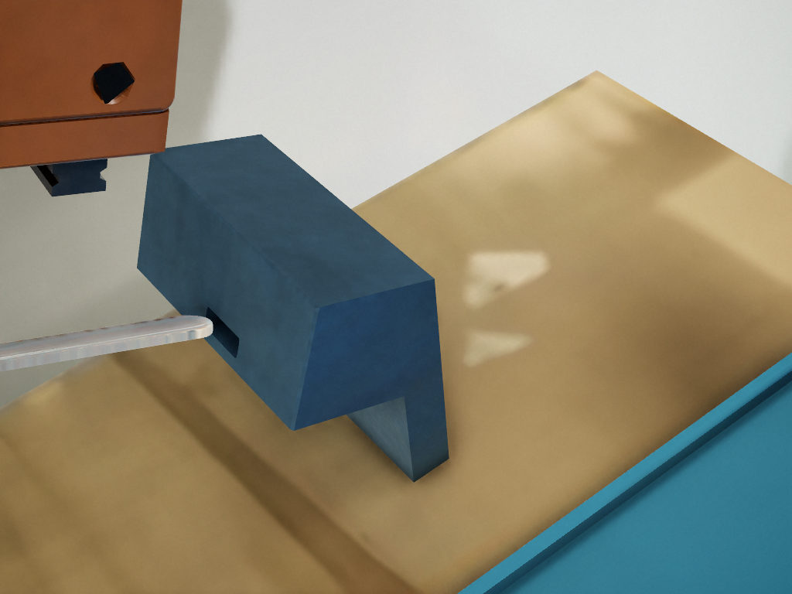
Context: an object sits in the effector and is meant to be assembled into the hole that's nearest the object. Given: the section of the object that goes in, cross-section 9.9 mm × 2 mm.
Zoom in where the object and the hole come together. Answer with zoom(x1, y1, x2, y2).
zoom(80, 240, 280, 440)
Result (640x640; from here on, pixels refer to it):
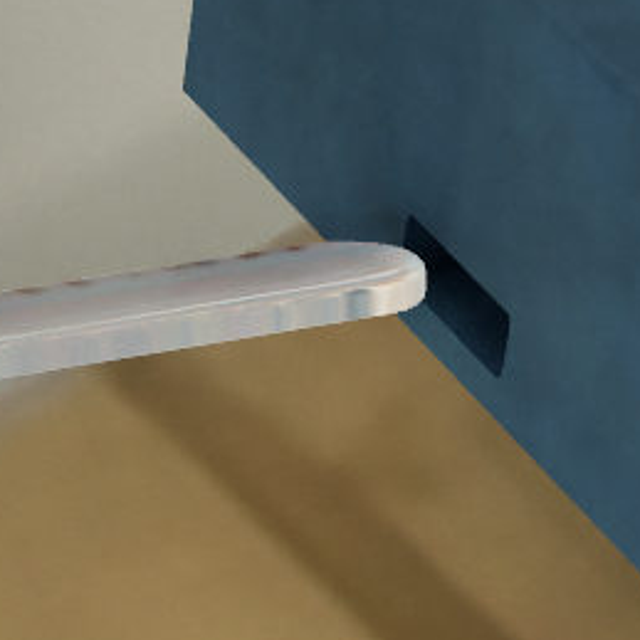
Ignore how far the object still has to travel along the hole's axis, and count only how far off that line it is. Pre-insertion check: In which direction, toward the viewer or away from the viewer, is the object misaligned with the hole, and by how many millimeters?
Away from the viewer, 2.9 mm
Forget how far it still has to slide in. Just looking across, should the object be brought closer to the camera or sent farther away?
closer
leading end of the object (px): [420, 269]
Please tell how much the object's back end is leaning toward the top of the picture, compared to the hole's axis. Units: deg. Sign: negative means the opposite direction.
4
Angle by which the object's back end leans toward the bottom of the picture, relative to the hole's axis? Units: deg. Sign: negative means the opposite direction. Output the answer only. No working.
-4
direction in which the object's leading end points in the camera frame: [0.84, -0.14, 0.52]
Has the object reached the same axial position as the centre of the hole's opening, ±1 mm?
yes
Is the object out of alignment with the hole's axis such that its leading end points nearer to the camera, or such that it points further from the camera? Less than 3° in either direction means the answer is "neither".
nearer
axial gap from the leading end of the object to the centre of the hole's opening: 0.3 mm
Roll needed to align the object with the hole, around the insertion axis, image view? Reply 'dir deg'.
cw 14
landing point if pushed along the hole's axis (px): [425, 268]
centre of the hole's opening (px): [453, 295]
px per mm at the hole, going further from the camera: 7.3
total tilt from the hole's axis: 7°
